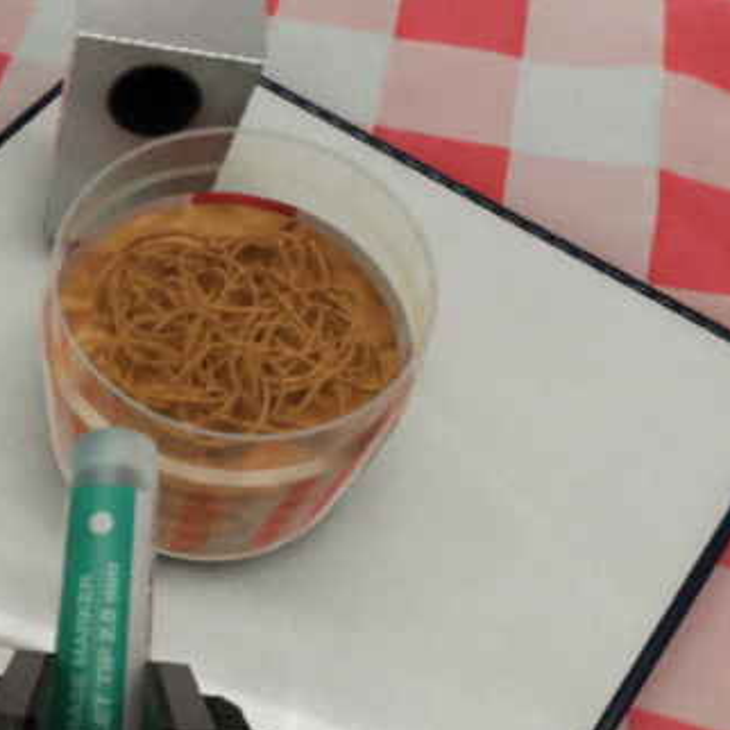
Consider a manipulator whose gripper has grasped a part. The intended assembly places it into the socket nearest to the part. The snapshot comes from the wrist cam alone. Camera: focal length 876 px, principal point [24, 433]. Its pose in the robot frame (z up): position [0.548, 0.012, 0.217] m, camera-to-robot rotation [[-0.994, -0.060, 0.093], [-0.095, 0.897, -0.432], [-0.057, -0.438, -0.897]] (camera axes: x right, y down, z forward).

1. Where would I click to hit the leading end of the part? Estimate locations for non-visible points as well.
[116, 441]
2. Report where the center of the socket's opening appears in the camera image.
[153, 102]
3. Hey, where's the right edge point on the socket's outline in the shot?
[196, 103]
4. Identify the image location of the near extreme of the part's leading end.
[117, 423]
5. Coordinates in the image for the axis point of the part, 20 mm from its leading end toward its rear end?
[109, 543]
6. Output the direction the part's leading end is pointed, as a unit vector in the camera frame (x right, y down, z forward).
[0.11, -0.90, 0.41]
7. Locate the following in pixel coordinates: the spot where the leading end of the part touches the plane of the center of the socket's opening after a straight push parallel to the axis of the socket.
[143, 88]
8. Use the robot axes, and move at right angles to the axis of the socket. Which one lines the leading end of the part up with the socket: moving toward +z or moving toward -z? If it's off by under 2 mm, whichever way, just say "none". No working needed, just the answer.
-z
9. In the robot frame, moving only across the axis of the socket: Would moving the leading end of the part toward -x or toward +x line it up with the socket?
-x
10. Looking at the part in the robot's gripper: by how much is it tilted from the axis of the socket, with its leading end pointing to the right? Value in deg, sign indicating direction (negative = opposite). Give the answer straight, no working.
0
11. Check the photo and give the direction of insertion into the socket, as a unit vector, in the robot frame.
[-0.02, -1.00, 0.00]
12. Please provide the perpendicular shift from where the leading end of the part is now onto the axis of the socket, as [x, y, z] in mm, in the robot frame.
[-2.7, 0.1, -4.1]
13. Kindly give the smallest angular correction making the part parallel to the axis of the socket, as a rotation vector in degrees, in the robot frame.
[1, 0, 0]
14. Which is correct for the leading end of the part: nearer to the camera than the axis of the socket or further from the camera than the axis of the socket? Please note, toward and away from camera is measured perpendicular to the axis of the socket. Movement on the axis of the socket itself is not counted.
Nearer
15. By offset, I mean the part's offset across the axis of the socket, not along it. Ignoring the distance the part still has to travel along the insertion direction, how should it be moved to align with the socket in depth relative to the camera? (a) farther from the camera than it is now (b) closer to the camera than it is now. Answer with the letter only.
a
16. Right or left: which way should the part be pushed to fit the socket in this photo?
It should be pushed to the right.
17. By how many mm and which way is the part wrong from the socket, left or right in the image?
3 mm left
